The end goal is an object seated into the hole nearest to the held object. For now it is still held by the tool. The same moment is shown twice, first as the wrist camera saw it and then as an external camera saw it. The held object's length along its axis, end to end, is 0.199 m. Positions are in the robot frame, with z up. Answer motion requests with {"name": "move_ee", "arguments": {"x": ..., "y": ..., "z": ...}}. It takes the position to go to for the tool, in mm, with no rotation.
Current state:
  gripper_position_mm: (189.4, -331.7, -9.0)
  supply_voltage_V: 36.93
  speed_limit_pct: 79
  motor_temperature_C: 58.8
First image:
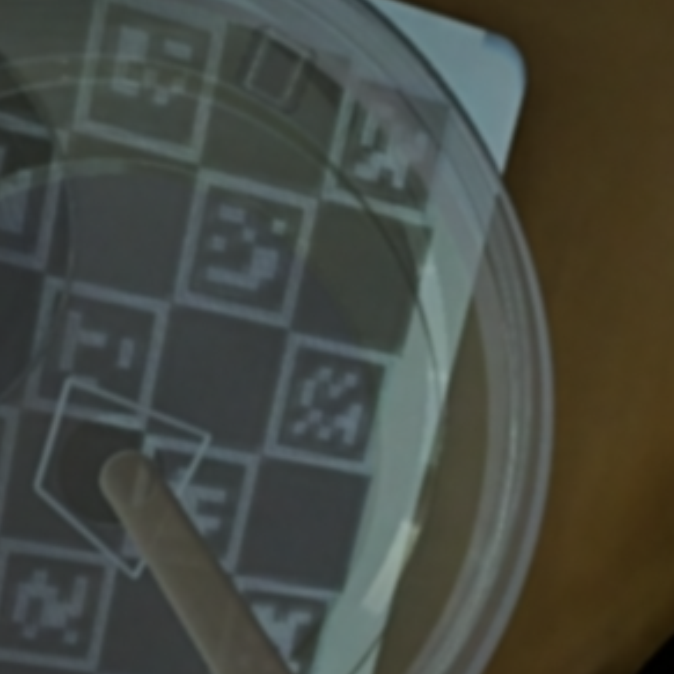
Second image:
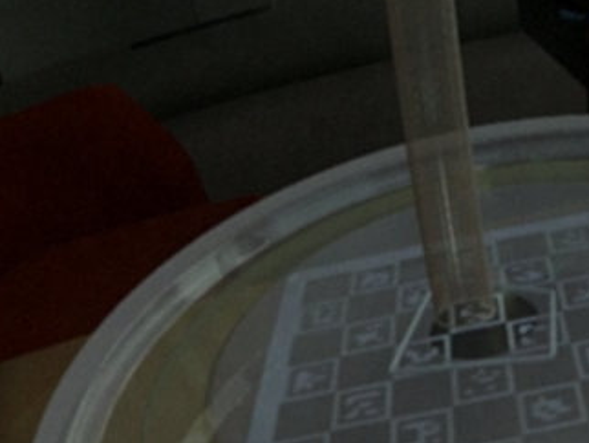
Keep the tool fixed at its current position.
{"name": "move_ee", "arguments": {"x": 189.4, "y": -331.7, "z": -9.0}}
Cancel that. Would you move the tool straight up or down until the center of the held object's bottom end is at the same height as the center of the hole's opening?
{"name": "move_ee", "arguments": {"x": 189.4, "y": -331.7, "z": -9.7}}
